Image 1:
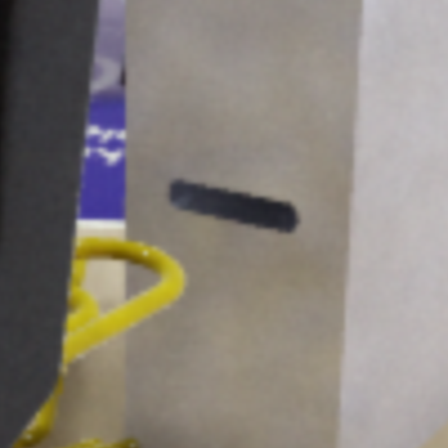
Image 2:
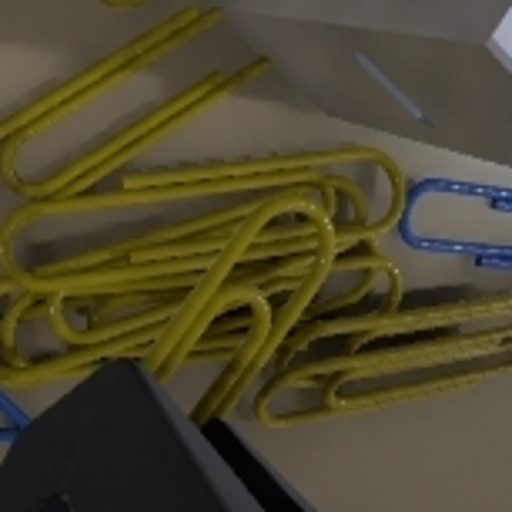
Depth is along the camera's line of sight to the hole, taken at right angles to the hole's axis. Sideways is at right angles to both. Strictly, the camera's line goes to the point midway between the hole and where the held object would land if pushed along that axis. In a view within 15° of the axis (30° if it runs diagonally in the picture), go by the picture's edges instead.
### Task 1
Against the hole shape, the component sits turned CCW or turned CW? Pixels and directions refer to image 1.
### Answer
CW

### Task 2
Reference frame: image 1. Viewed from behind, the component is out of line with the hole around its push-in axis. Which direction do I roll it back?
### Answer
Counterclockwise

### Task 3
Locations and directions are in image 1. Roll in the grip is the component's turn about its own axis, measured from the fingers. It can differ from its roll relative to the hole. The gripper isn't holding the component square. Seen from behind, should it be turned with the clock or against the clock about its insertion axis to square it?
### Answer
It should be turned against the clock.
